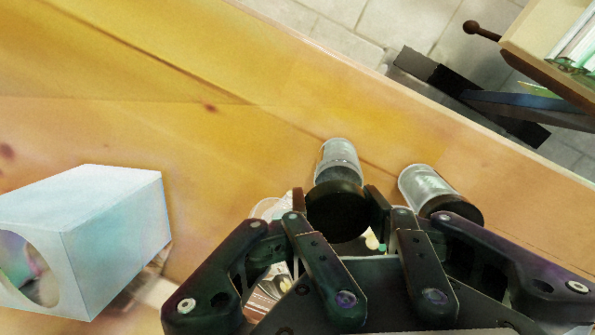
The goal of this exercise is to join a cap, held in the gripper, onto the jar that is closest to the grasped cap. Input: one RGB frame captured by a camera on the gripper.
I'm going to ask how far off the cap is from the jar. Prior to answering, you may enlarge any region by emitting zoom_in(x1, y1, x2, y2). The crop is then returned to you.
zoom_in(280, 130, 400, 250)
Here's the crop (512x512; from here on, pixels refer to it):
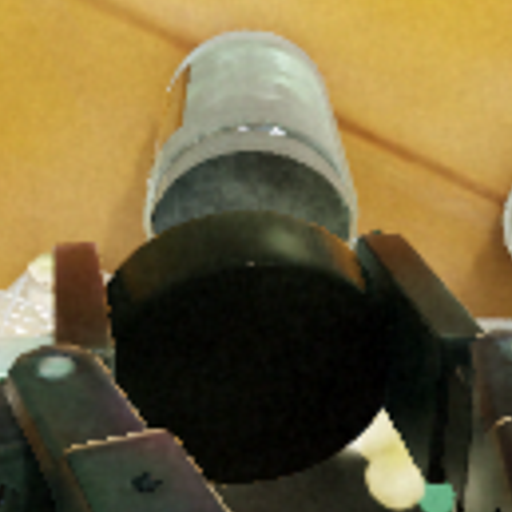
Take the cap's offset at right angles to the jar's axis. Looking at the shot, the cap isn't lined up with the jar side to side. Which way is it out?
Left
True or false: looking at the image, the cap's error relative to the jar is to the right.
False
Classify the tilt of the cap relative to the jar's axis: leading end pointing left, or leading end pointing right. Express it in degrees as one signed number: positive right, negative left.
-9.0
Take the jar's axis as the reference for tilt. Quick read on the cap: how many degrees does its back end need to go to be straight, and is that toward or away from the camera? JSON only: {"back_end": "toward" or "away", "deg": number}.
{"back_end": "toward", "deg": 11.9}
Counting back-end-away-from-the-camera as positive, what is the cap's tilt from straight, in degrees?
11.9 degrees
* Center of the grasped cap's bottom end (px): (233, 325)
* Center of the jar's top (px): (250, 231)
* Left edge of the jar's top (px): (155, 231)
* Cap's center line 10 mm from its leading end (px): (244, 369)
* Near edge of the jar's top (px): (249, 141)
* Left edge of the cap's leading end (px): (93, 338)
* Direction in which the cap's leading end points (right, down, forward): [-0.03, -0.52, 0.85]
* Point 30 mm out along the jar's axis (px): (252, 304)
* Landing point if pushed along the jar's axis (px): (234, 221)
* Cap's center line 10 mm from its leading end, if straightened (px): (233, 358)
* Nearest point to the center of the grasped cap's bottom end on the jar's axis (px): (253, 336)
